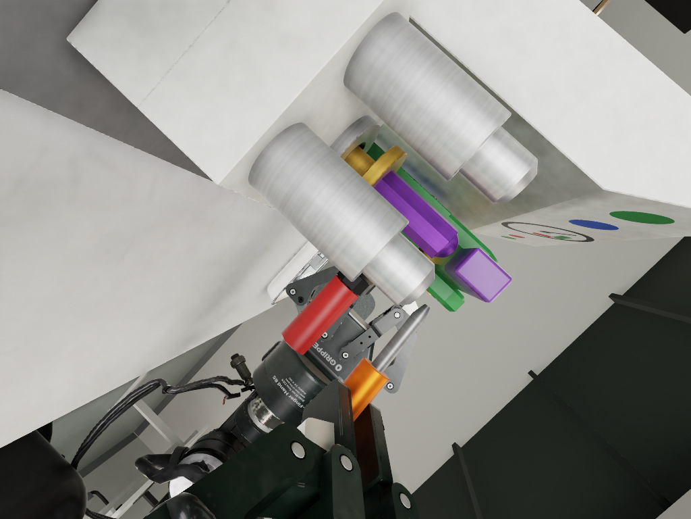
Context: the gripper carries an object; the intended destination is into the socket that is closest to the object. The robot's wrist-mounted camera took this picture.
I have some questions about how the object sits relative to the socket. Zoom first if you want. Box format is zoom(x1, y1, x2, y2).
zoom(360, 270, 470, 380)
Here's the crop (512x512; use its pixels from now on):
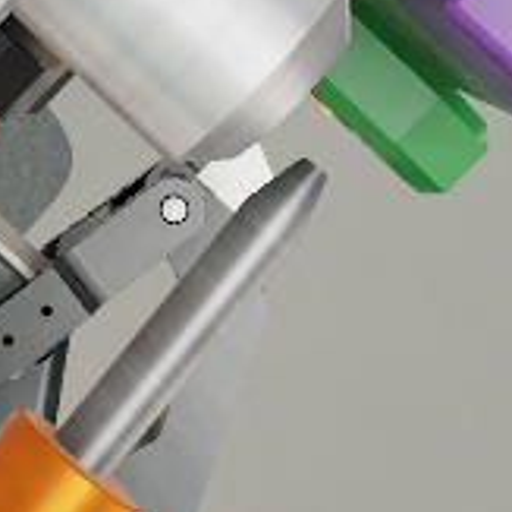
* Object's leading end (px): (315, 166)
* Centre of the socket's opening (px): (320, 99)
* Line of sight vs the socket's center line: 89°
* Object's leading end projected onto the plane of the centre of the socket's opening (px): (350, 130)
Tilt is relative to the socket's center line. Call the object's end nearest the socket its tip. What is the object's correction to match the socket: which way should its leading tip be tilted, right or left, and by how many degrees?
Right, 5 degrees
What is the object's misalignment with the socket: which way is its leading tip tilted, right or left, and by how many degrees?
Left, 5 degrees
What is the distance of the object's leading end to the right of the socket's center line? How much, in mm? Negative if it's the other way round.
+3.7
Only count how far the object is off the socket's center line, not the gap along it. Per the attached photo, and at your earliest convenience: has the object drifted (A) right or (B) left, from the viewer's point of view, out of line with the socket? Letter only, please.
A
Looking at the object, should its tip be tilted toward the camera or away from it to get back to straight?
toward
